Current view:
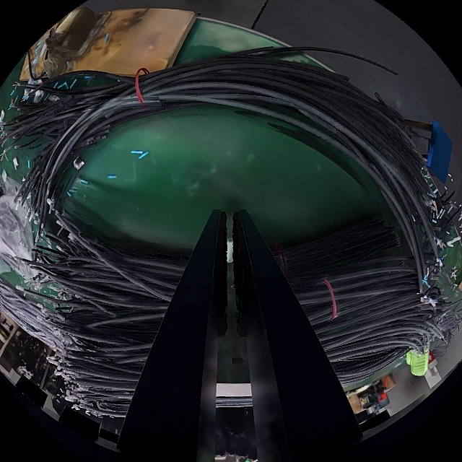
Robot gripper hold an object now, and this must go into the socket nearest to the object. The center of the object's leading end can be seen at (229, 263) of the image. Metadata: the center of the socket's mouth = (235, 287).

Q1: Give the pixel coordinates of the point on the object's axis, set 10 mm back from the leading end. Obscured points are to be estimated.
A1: (229, 246)

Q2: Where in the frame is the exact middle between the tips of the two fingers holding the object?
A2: (229, 236)

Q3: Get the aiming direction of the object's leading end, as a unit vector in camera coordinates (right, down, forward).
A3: [-0.02, 0.93, 0.36]

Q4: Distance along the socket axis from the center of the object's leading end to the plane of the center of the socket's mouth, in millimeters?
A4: 8.7 mm

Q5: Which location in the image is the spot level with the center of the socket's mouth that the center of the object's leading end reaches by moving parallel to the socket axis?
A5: (229, 275)

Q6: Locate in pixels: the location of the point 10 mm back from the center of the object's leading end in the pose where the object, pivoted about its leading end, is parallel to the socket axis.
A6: (229, 247)

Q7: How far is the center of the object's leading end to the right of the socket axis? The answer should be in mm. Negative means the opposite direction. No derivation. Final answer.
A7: -3.7

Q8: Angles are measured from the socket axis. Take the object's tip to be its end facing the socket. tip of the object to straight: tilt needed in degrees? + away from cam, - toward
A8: +6°

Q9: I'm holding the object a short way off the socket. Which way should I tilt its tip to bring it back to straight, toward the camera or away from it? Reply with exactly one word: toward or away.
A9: away

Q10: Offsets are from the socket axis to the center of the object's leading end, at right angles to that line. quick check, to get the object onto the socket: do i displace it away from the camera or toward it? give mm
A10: toward the camera, 8.8 mm

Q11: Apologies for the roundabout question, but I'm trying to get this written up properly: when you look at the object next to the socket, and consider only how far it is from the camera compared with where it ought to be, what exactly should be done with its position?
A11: Move it closer to the camera

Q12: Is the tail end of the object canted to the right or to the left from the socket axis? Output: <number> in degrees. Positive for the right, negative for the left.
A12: 0
